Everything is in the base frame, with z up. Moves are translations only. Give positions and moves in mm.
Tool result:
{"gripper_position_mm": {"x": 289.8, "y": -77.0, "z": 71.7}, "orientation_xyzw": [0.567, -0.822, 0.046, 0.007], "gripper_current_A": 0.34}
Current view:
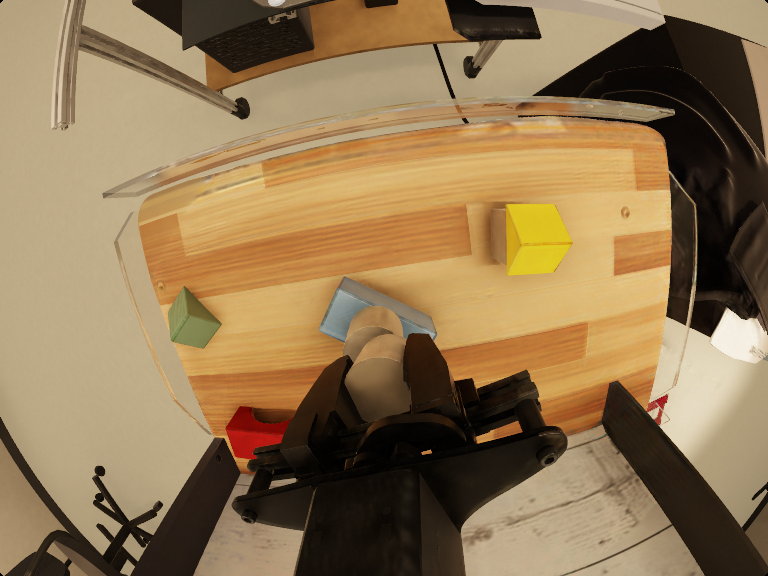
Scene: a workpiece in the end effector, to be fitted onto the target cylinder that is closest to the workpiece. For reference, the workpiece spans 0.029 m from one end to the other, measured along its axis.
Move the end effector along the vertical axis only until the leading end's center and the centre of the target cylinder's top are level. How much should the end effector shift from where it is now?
{"x": 0.0, "y": 0.0, "z": -5.6}
